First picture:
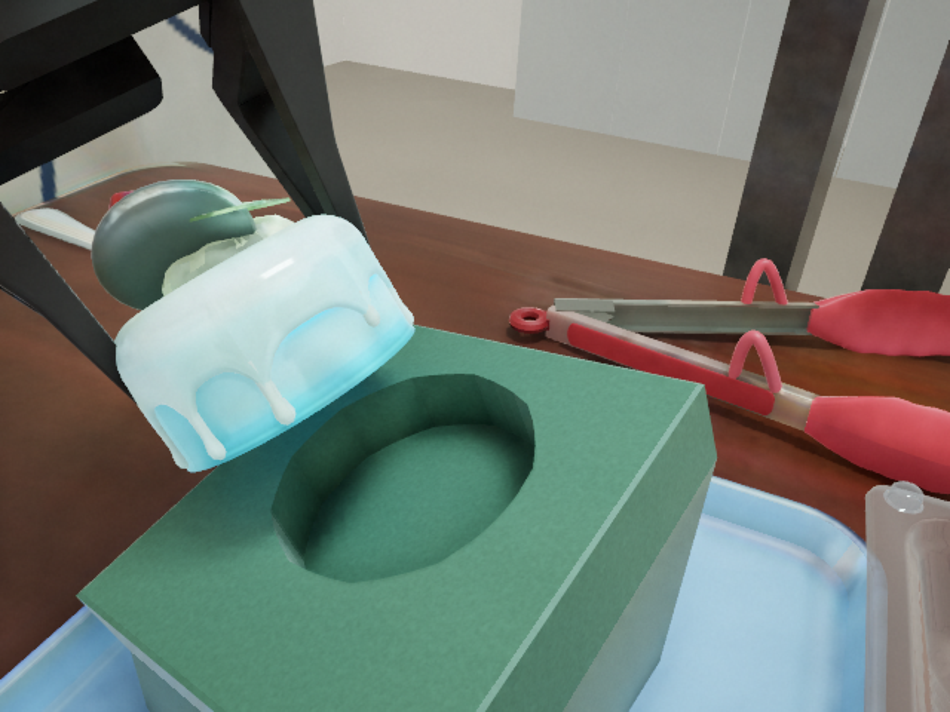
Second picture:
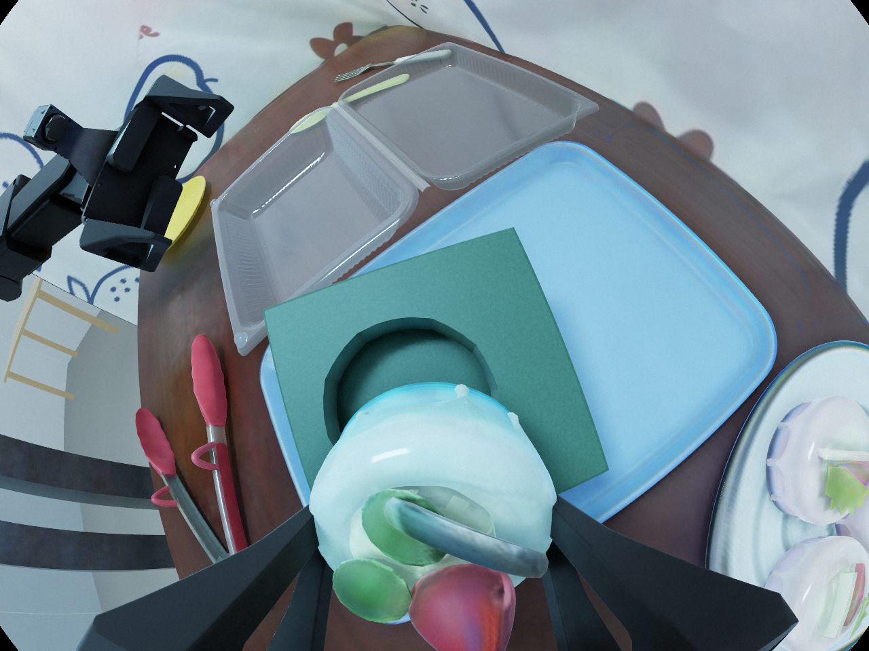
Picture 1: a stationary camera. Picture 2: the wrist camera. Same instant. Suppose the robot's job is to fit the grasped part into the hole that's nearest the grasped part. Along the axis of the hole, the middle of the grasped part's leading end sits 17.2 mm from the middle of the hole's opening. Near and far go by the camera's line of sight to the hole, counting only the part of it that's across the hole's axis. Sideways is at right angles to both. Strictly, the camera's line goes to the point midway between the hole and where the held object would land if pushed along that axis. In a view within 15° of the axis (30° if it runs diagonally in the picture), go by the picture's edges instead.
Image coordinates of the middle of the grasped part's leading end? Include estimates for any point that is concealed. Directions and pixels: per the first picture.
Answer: (303,394)
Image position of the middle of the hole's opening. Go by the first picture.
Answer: (401,464)
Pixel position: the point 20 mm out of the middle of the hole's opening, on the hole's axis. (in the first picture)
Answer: (371,405)
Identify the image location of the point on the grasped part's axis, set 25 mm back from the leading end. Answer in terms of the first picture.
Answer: (249,311)
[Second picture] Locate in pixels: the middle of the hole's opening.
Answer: (408,403)
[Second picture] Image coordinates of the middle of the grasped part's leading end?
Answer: (433,474)
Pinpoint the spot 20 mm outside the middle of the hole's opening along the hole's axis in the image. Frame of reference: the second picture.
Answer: (403,402)
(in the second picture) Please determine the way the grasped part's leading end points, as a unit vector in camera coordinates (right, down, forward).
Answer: [0.00, -0.17, 0.99]
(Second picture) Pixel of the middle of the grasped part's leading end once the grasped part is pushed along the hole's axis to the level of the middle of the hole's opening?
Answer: (433,467)
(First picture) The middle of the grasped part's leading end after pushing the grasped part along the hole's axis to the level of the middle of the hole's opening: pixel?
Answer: (330,442)
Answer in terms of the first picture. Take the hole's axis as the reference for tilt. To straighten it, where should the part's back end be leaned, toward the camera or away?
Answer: It should be leaned toward the camera.
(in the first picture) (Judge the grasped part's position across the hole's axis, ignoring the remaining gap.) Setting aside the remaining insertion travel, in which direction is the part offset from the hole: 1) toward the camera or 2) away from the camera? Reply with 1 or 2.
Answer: 2
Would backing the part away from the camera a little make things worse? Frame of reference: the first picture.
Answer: Yes
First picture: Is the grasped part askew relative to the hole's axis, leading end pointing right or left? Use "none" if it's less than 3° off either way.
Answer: Right
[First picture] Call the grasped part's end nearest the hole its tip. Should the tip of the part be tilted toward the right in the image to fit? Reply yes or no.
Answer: no
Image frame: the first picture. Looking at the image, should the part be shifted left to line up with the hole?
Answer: No
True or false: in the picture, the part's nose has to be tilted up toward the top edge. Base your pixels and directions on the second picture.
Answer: False
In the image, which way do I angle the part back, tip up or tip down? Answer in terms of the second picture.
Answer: Tip down
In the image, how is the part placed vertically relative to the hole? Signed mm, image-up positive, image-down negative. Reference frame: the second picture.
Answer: -24.4 mm
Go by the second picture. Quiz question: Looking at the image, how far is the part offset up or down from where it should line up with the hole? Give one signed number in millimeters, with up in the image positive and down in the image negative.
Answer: -24.4 mm
